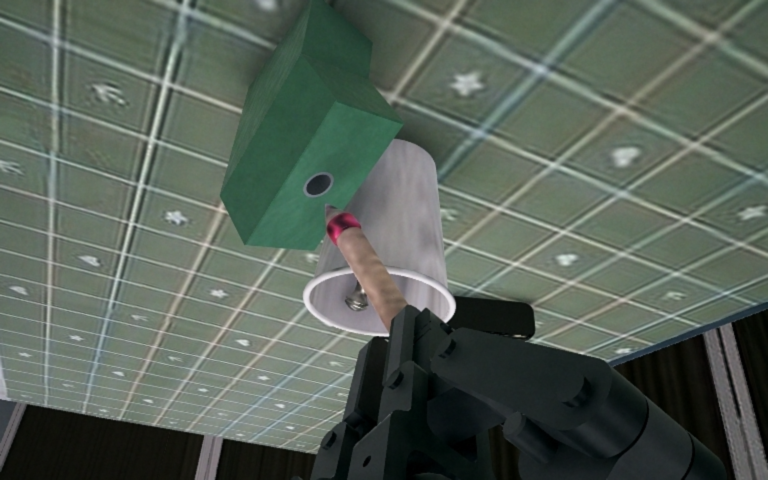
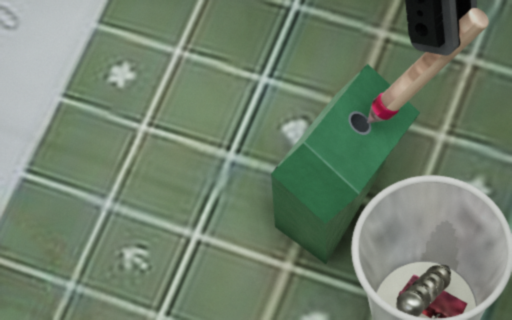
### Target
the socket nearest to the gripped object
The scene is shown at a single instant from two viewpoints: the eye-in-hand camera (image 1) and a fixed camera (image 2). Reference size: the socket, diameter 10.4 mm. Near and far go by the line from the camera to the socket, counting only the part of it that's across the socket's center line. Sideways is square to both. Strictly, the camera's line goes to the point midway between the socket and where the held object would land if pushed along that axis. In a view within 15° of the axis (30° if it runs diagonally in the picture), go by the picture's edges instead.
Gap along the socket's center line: 7.0 mm
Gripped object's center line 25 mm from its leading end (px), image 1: [354, 249]
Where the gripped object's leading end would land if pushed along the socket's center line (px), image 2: [360, 129]
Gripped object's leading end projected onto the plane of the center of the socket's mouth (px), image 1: [318, 192]

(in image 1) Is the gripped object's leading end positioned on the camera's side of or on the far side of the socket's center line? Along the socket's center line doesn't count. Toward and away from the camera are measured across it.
Far side
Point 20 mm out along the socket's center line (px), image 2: [382, 101]
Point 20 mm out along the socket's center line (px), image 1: [341, 219]
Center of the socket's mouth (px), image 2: [359, 123]
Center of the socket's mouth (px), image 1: [318, 184]
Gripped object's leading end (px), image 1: [326, 204]
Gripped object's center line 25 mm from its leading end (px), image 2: [396, 95]
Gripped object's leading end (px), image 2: [368, 122]

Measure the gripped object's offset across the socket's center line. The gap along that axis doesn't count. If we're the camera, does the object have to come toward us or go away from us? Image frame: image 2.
away from us
